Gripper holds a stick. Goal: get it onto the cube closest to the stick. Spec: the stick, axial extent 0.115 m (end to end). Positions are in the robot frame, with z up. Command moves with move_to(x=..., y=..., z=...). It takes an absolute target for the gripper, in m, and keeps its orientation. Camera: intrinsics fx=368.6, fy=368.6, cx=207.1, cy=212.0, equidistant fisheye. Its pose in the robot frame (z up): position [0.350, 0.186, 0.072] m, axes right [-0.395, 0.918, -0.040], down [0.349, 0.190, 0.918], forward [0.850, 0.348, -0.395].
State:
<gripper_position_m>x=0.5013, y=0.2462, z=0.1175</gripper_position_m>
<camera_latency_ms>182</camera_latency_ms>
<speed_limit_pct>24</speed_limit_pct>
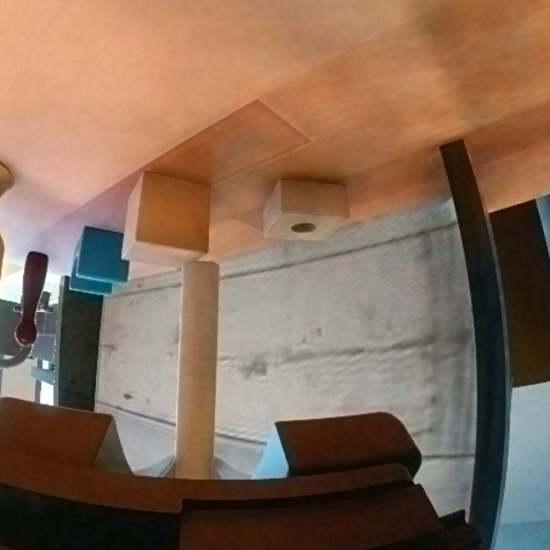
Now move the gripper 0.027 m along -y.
move_to(x=0.5013, y=0.2192, z=0.1175)
